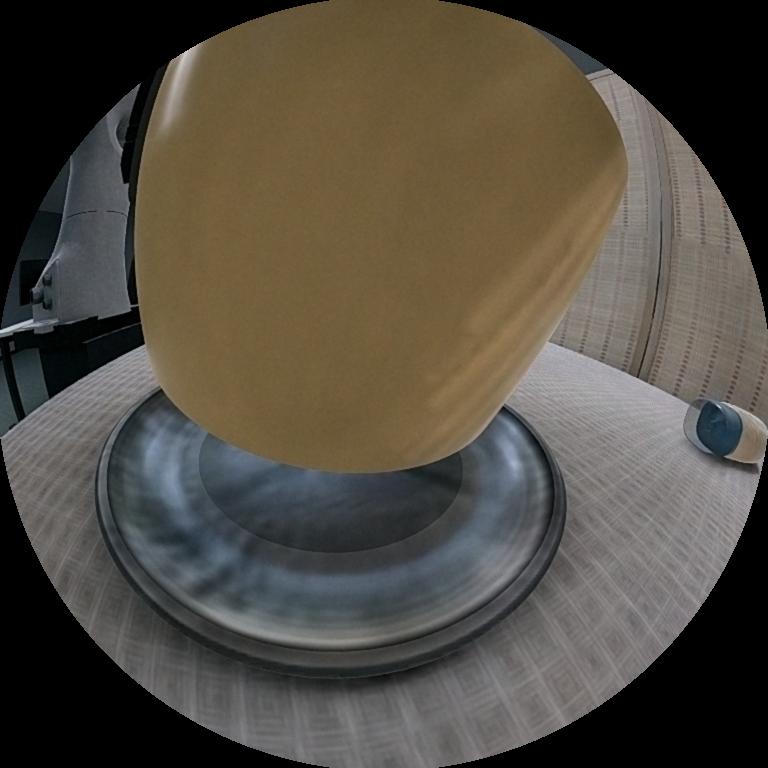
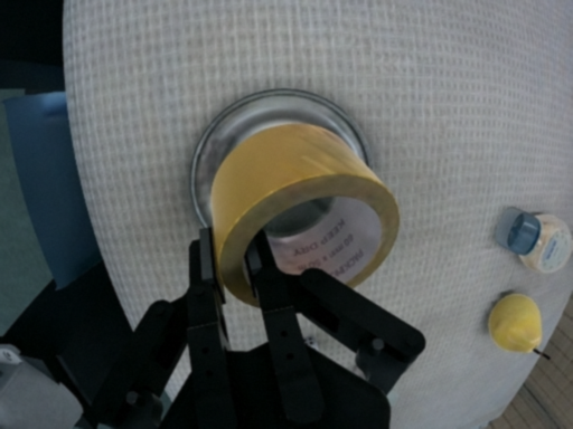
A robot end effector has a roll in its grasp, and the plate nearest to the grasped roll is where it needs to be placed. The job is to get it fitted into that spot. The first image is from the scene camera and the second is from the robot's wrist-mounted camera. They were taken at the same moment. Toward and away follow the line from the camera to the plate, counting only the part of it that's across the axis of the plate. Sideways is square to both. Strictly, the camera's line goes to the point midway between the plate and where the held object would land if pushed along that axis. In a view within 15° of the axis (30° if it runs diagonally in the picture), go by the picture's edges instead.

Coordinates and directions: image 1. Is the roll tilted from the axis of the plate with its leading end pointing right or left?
left
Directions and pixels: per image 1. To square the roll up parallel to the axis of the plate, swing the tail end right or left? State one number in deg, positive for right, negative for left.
-9
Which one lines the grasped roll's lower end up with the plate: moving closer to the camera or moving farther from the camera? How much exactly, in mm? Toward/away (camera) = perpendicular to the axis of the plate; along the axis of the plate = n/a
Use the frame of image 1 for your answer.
closer, 0.8 mm
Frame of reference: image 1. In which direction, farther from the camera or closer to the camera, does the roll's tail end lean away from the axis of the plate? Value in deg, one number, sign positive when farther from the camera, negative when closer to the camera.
-19
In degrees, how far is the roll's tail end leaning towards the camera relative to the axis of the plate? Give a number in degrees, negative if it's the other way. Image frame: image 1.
19
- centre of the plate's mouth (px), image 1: (332, 408)
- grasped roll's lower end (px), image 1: (335, 313)
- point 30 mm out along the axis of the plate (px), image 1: (339, 308)
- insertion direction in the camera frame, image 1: [-0.12, 0.93, 0.34]
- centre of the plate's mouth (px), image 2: (284, 185)
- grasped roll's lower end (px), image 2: (288, 195)
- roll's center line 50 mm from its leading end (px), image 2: (313, 251)
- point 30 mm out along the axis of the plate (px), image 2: (290, 197)
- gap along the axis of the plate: 28.5 mm
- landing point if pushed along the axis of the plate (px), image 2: (283, 184)
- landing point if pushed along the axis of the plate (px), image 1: (329, 406)
